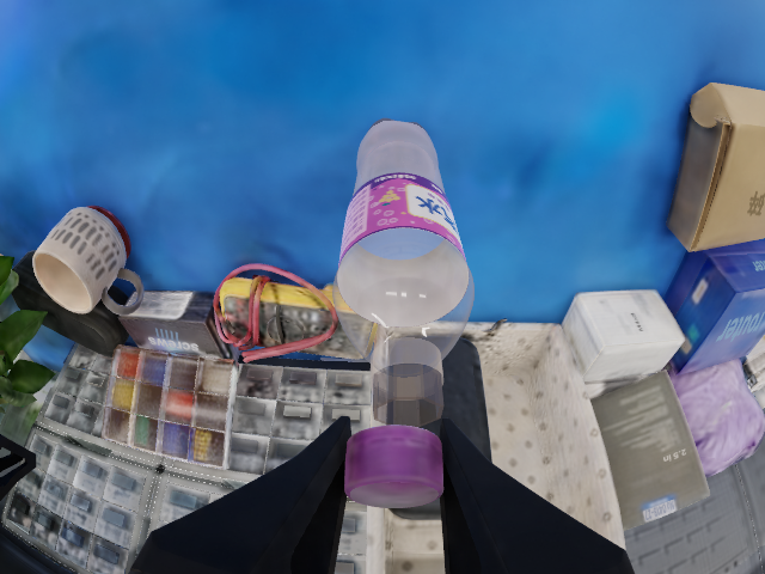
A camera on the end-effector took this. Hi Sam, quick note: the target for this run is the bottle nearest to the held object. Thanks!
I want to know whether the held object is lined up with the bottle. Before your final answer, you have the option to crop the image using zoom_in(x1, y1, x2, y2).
zoom_in(310, 330, 490, 510)
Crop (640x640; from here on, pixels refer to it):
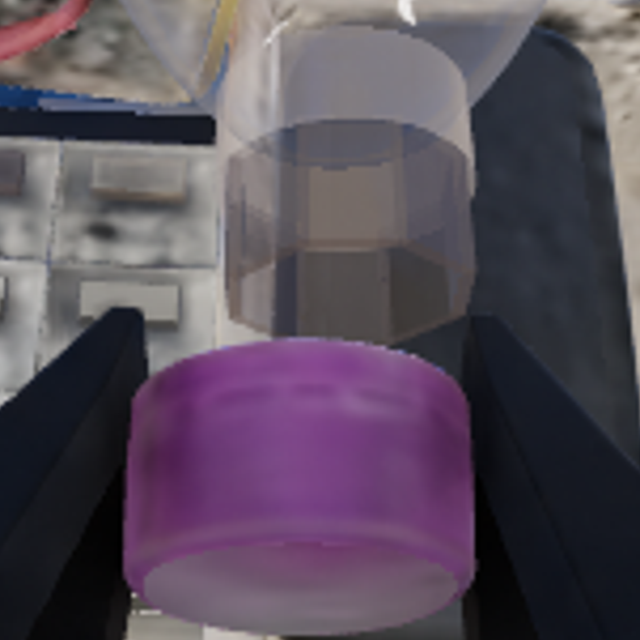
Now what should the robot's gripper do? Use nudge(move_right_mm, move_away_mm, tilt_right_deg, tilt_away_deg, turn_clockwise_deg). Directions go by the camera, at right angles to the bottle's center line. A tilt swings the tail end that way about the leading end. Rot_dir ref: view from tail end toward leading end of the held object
nudge(4.7, -0.1, 0, 5, 0)
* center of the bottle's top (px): (348,297)
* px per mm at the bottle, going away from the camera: 4.6
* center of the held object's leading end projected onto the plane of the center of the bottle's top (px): (298,299)
